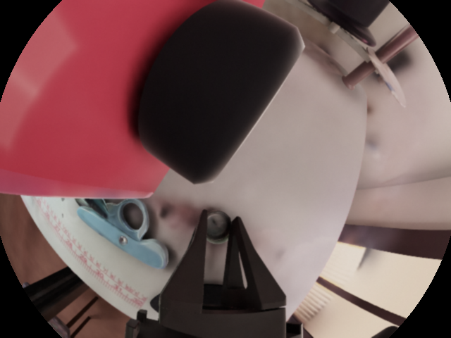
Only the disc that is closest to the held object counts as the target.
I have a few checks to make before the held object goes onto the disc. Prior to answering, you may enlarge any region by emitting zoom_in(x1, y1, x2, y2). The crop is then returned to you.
zoom_in(170, 170, 270, 270)
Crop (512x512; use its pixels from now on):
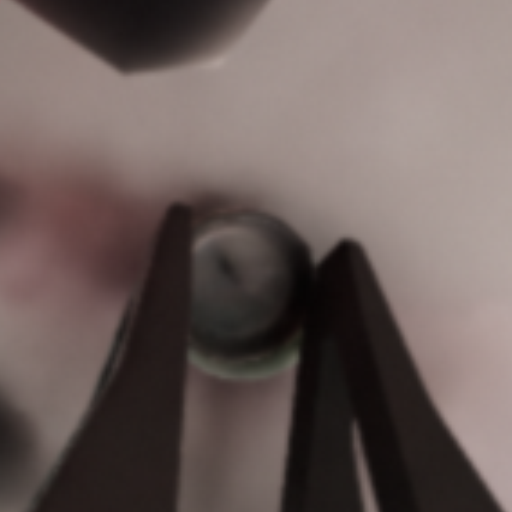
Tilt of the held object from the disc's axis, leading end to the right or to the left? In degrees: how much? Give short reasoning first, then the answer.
Leading end at [237, 283]
10 mm back along its center line: [249, 299]
If it were straight, that would be at [243, 295]
The difference has a component of 5.9 px to the right
At about 6.27 px/mm, that's 5.9 / 6.27 = 0.9 mm
Its back end leans asin(0.9 / 10) = 5° that way, so its leading end points to the left
Answer: 5° left
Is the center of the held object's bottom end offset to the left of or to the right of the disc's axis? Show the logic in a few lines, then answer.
Leading end at [237, 283], disc at [246, 301]
Gap along the axis ≈ 3.7 mm
Pushed straight on, it lands at [235, 280]
Its miss has a component of 11.5 px to the left
Scale that way ≈ 5.69 px/mm
Offset = 11.5 / 5.69 = 2.0 mm
Answer: left
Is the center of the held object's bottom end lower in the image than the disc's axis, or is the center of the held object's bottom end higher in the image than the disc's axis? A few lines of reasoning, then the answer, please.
Leading end at [237, 283], disc at [246, 301]
Gap along the axis ≈ 3.7 mm
Pushed straight on, it lands at [235, 280]
Its miss has a component of 21.9 px toward the top of the picture
Scale that way ≈ 5.5 px/mm
Offset = 21.9 / 5.5 = 4.0 mm
Answer: higher
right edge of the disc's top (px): [329, 299]
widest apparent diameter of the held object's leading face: 156 px
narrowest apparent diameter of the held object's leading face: 147 px
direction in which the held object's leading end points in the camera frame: [-0.25, 0.09, 0.96]
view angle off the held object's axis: 18°
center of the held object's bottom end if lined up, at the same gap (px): [249, 306]
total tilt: 7°
